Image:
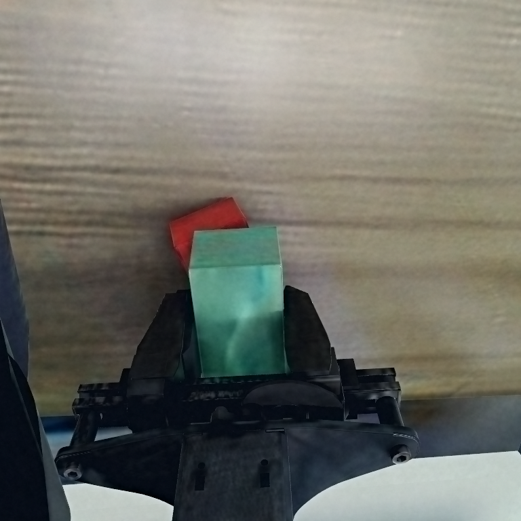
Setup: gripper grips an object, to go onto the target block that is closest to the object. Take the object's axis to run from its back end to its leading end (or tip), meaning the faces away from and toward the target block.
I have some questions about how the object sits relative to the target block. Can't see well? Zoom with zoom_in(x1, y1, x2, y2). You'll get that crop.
zoom_in(90, 140, 390, 440)
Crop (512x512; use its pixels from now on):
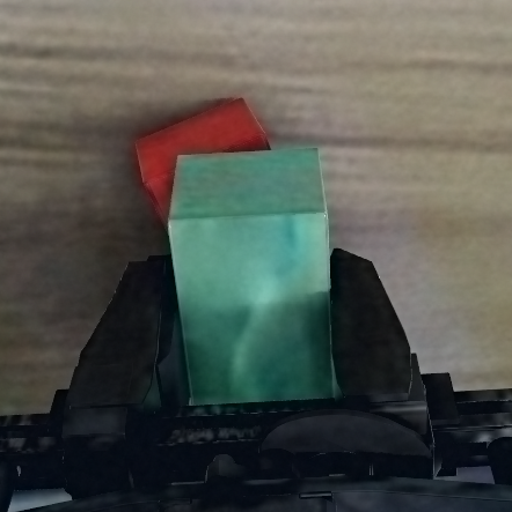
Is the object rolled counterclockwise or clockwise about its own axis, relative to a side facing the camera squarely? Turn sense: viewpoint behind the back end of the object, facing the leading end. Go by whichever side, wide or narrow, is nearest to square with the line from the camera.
counterclockwise
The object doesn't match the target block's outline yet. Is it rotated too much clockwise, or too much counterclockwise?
It's rotated too much clockwise.
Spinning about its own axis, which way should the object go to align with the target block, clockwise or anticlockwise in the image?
It should go anticlockwise.
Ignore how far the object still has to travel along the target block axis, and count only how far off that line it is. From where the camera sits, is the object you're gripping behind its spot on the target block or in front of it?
In front
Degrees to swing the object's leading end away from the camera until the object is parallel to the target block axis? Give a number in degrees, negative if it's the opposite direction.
2.5
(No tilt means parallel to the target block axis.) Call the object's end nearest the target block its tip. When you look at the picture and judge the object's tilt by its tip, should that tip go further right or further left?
The tip should go further left.
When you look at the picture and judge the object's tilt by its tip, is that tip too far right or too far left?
The tip is too far right.
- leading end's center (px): [257, 268]
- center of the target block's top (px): [251, 265]
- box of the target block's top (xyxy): [141, 130, 349, 386]
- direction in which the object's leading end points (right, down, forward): [-0.03, -0.48, 0.88]
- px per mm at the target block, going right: 4.2
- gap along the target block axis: 0.008 m
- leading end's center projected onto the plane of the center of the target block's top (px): [251, 254]
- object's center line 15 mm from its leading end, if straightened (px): [270, 298]
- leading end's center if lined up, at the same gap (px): [257, 279]
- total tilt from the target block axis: 11.9°
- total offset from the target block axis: 0.003 m
